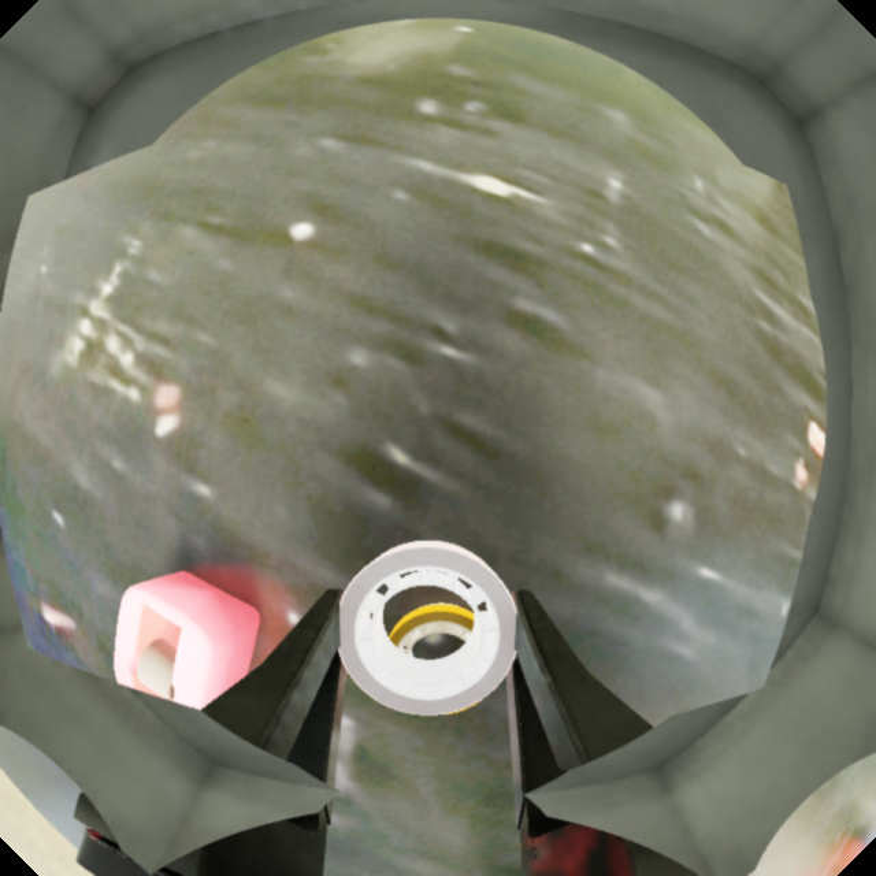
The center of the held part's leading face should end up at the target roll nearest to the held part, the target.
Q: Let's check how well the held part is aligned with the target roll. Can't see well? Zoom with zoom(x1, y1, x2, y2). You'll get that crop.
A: zoom(260, 380, 670, 790)
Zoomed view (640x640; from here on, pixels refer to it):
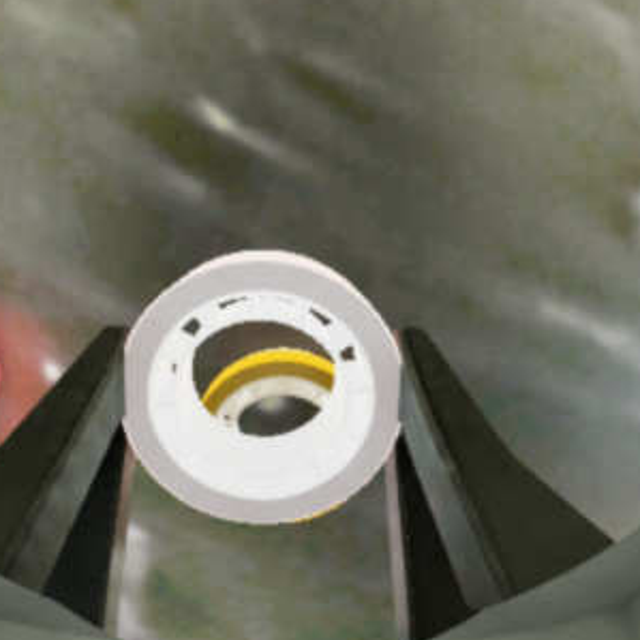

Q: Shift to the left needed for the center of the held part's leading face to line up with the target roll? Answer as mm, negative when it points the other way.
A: -4.9

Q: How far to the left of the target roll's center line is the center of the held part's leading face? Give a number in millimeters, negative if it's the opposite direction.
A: 4.9

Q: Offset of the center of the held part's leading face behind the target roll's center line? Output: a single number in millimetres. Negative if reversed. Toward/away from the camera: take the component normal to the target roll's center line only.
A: -26.0

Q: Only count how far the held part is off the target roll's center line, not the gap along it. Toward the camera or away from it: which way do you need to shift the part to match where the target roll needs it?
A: Away

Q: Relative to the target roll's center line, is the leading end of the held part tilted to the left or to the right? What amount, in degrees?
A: 0.9 degrees left
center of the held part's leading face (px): (263, 371)
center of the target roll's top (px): (282, 445)
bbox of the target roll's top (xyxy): [191, 359, 373, 522]
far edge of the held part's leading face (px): (255, 481)
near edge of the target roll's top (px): (289, 358)
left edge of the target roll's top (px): (190, 437)
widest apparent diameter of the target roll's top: 183 px
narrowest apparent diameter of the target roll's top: 163 px
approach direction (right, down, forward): [0.01, 0.21, 0.98]
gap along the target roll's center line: 33.3 mm
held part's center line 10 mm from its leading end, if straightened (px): (261, 385)
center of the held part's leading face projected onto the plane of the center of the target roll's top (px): (268, 338)
